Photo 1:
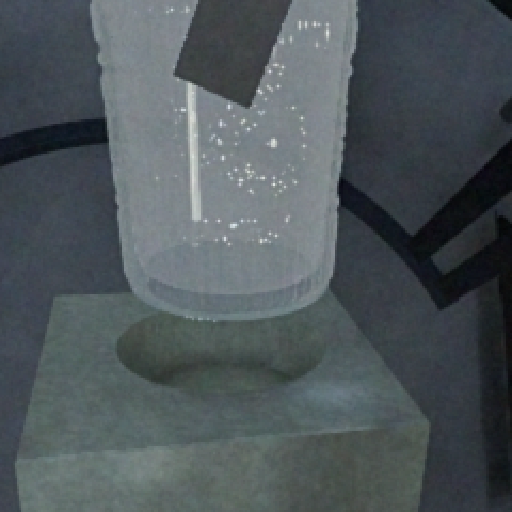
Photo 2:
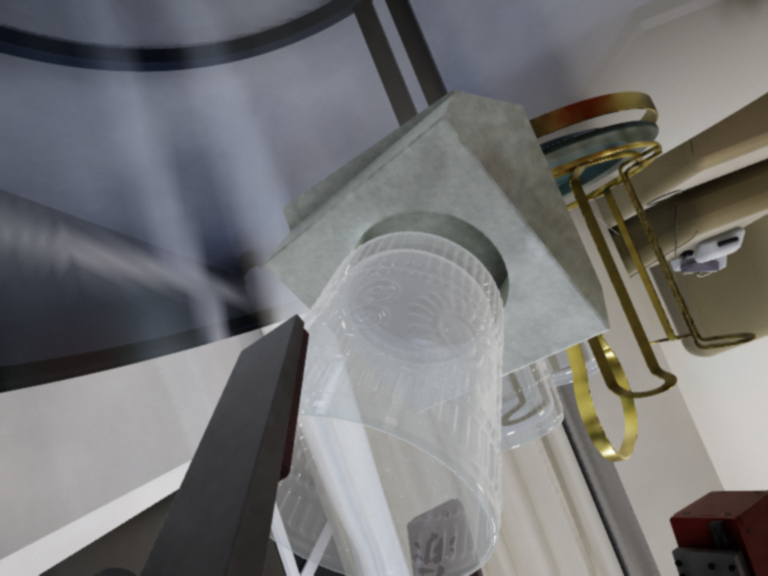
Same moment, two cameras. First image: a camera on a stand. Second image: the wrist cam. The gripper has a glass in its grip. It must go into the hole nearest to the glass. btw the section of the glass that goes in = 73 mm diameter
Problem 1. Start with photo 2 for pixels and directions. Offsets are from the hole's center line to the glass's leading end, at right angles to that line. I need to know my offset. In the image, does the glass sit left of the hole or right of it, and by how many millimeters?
Left of it, 1 mm
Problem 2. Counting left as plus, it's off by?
1 mm
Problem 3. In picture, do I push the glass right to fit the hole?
Yes
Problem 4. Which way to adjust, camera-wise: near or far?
Far.
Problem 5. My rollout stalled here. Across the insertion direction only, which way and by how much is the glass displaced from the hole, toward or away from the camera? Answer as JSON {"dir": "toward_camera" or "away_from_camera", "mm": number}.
{"dir": "toward_camera", "mm": 5}
